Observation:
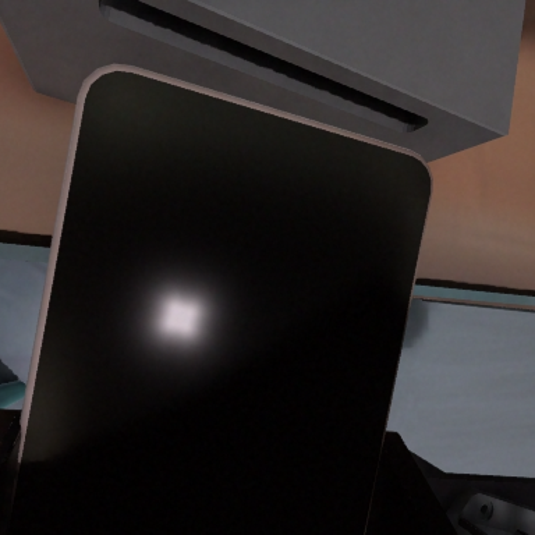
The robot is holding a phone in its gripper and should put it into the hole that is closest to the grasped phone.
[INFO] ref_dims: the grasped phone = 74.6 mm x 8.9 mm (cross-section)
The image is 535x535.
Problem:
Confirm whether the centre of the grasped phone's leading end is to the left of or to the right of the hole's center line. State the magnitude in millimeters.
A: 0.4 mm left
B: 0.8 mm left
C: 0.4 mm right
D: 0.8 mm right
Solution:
D
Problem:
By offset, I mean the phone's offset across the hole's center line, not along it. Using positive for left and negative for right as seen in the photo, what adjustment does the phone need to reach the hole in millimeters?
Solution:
+0.8 mm
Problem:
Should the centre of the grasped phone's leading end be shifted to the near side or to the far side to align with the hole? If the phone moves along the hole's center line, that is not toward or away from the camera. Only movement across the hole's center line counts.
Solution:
Far side
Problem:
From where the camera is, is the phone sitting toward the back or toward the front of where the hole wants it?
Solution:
front
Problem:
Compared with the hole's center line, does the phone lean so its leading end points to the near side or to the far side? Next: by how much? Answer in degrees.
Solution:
Near side, 5 degrees
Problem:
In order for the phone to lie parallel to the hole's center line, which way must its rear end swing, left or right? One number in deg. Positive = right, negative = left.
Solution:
+1
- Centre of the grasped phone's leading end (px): (282, 115)
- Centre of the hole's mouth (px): (284, 75)
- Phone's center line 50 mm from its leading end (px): (237, 351)
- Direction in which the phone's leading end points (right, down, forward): [0.19, -0.98, -0.02]
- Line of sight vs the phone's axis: 70 degrees
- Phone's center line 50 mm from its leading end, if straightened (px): (240, 356)
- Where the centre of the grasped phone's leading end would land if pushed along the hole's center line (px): (290, 65)
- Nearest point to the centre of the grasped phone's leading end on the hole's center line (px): (276, 122)
